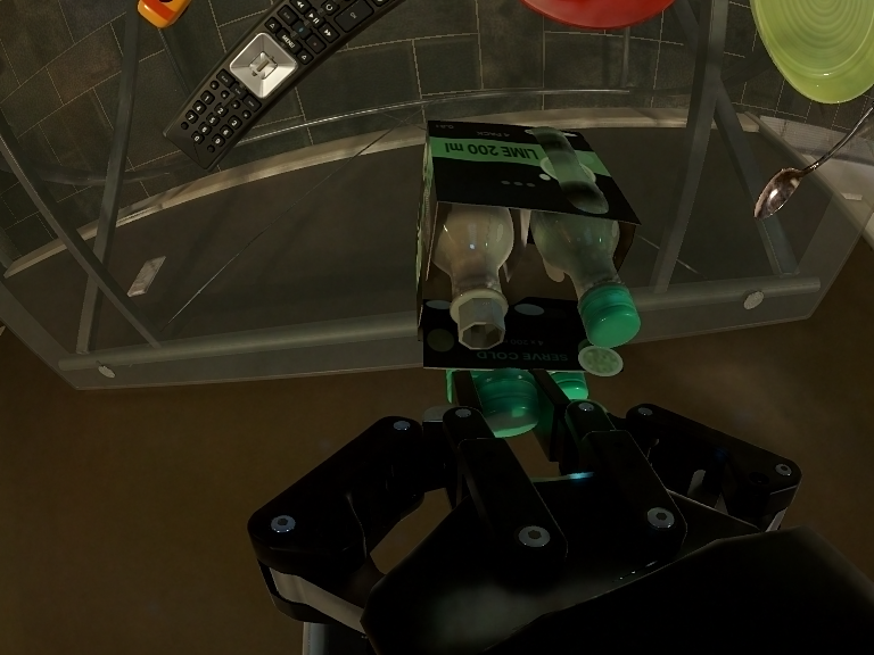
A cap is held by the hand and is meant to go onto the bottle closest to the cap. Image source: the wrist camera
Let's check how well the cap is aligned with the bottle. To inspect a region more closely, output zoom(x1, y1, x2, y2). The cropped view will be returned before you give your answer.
zoom(420, 270, 620, 470)
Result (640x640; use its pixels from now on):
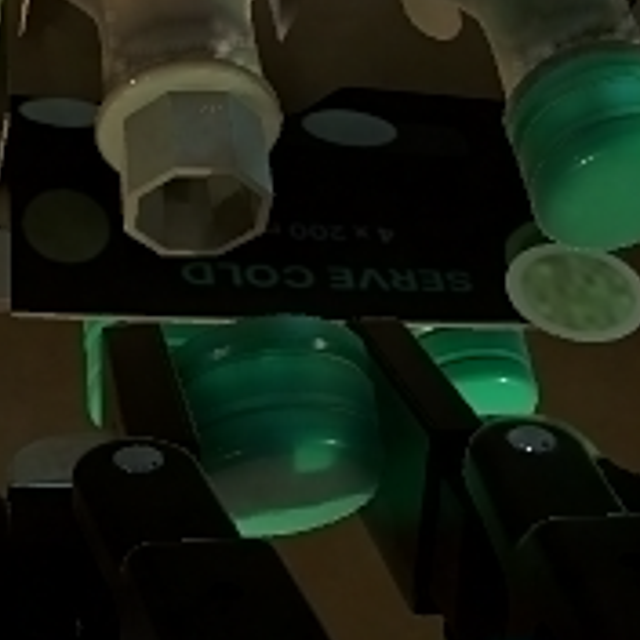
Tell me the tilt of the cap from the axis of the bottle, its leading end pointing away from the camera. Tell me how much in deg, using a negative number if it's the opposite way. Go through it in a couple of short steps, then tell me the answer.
If it were straight, the cap would be seen about 60° from end-on
It's seen about 60° from end-on
Its back end leans 60 - 60 = 0°
Answer: 0
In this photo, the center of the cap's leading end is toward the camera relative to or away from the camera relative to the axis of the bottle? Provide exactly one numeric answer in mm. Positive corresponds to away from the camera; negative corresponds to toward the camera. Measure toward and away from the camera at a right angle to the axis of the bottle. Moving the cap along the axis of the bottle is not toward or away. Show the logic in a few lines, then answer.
Leading end at (261, 369), bottle at (198, 213)
Gap along the axis ≈ 26.8 mm
Pushed straight on, it lands at (238, 195)
Its miss has a component of 12.8 px toward the camera
Scale that way ≈ 4.58 px/mm
Offset = 12.8 / 4.58 = 2.8 mm
Answer: -2.8
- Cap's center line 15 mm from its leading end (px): (275, 481)
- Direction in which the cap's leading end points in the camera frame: [-0.03, -0.79, 0.62]
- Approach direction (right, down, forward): [-0.02, -0.78, 0.63]
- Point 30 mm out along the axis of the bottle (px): (219, 409)
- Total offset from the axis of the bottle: 6.3 mm
